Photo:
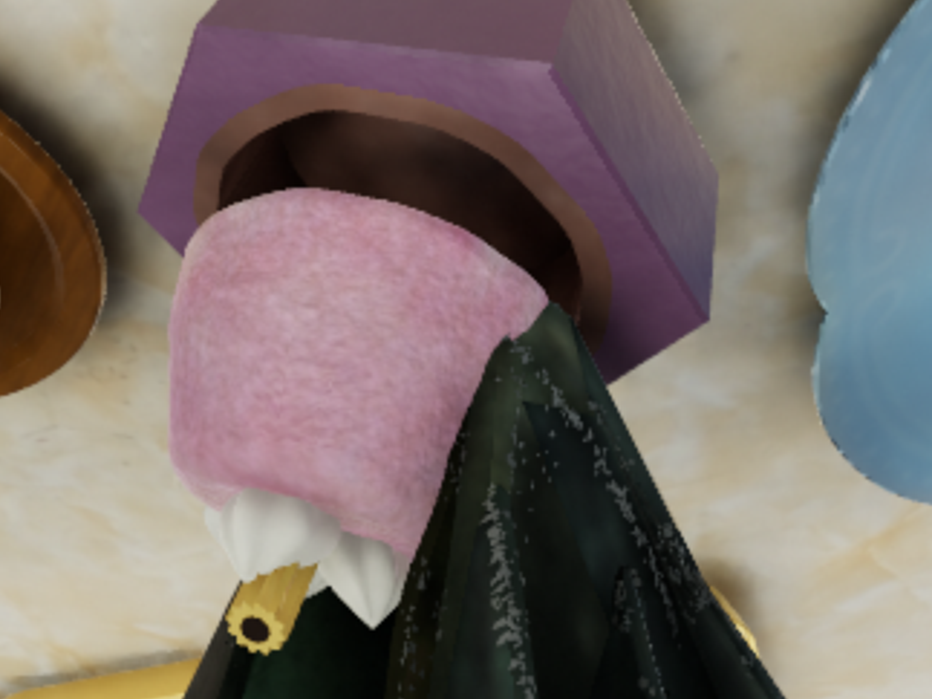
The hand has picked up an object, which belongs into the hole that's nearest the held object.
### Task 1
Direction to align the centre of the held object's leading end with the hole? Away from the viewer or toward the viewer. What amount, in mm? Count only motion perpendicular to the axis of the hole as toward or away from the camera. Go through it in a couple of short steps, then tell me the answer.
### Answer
Leading end at (376, 293), hole at (391, 263)
Gap along the axis ≈ 8.7 mm
Pushed straight in, it lands at (394, 250)
Its miss has a component of 12.6 px toward the viewer
Scale that way ≈ 3.92 px/mm
Offset = 12.6 / 3.92 = 3.2 mm
Answer: 3.2 mm away
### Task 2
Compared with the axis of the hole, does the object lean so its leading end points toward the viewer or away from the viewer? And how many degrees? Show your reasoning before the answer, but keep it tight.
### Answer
If it were straight, the object would be seen about 55° from end-on
It's seen about 64° from end-on
Its tail end leans 64 - 55 = 9° away from the viewer, so its leading end points toward the viewer
Answer: 9° toward
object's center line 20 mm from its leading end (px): (338, 424)
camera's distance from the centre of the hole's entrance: 13.0 cm
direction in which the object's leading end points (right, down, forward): [0.23, -0.78, 0.57]
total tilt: 11°
